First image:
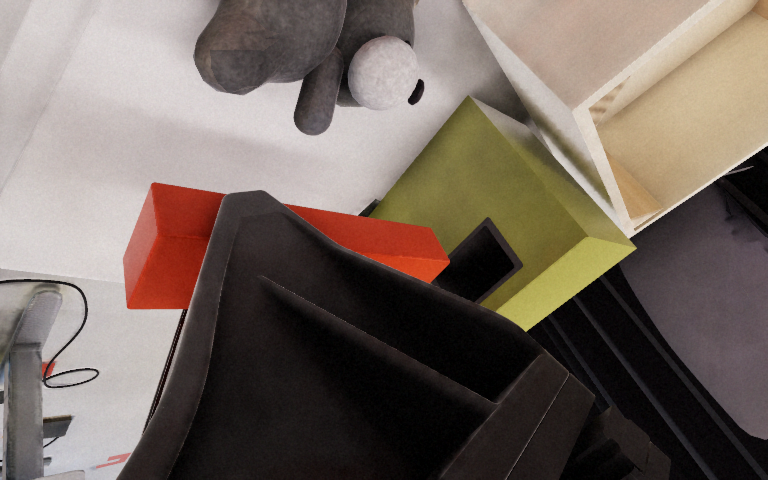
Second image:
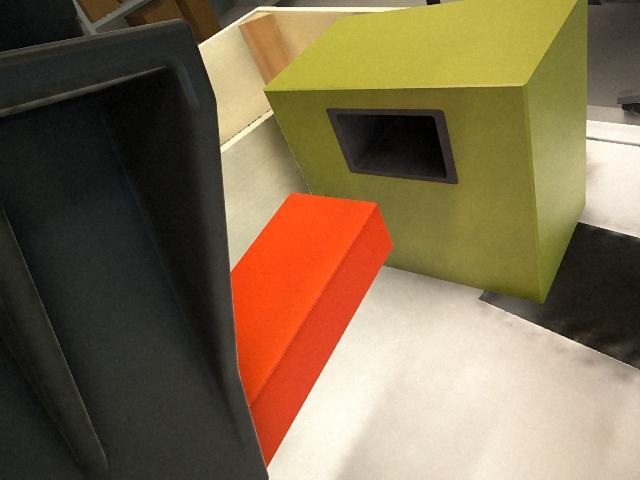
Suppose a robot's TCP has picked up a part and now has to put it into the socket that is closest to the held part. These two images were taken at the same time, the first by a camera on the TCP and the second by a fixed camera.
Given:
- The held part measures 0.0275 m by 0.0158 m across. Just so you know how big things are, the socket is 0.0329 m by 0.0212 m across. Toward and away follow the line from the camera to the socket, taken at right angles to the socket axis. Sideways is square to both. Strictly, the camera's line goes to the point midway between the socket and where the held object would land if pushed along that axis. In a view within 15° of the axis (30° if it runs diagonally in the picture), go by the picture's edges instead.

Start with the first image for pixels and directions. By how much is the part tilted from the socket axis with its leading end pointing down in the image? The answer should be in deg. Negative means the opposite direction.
0

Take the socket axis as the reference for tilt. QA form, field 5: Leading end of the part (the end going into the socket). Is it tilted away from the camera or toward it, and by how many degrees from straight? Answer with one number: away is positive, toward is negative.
-3°

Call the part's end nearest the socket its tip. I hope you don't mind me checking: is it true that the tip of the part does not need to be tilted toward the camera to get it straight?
Yes

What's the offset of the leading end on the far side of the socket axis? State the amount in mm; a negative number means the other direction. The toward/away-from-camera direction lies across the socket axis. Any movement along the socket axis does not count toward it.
+1.6

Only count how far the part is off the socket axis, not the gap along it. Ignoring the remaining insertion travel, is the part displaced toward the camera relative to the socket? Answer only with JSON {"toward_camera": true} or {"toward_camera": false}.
{"toward_camera": false}

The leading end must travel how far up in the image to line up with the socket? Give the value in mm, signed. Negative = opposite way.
+0.4

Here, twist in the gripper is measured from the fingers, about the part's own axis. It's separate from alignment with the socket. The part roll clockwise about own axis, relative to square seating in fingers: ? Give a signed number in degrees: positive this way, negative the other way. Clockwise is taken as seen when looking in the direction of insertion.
+7
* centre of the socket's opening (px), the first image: (471, 271)
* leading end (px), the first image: (417, 268)
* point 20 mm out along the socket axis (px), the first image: (440, 269)
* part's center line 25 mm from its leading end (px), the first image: (363, 264)
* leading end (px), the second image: (341, 217)
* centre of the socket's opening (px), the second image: (390, 145)
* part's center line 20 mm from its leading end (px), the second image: (303, 275)
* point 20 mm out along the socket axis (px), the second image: (356, 188)
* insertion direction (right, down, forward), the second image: [0.54, -0.70, 0.48]
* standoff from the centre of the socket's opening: 30.8 mm
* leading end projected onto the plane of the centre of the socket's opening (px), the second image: (395, 147)
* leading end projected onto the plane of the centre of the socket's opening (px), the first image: (468, 272)
